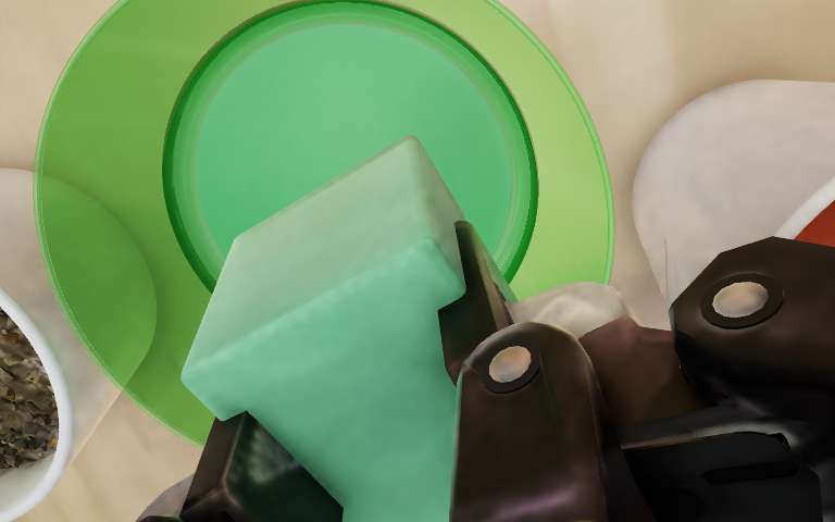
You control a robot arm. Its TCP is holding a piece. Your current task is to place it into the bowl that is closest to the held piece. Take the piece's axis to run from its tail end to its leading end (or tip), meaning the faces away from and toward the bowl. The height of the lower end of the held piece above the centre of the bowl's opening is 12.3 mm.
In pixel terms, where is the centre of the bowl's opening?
[321, 256]

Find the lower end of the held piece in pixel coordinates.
[429, 336]

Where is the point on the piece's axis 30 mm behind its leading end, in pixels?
[441, 450]

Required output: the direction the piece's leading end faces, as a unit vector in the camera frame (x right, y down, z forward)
[-0.05, -0.49, 0.87]

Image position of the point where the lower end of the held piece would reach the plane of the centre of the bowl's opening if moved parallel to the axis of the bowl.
[431, 307]

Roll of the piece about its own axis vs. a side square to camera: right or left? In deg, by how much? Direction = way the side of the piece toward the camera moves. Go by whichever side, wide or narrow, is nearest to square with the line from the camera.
left, 25 deg

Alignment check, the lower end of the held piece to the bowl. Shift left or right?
left

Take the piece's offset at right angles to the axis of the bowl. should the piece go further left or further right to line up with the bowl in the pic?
further left

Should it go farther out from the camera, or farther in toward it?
Farther in toward the camera, 5 mm.

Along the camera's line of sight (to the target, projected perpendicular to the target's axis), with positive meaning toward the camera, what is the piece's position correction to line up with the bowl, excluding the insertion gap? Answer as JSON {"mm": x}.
{"mm": 5}

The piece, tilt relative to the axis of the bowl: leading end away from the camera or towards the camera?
towards

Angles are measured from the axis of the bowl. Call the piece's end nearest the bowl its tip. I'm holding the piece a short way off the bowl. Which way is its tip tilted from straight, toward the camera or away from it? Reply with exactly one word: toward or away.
toward

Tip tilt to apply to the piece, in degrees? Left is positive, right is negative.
-7°

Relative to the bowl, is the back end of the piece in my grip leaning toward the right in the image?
Yes
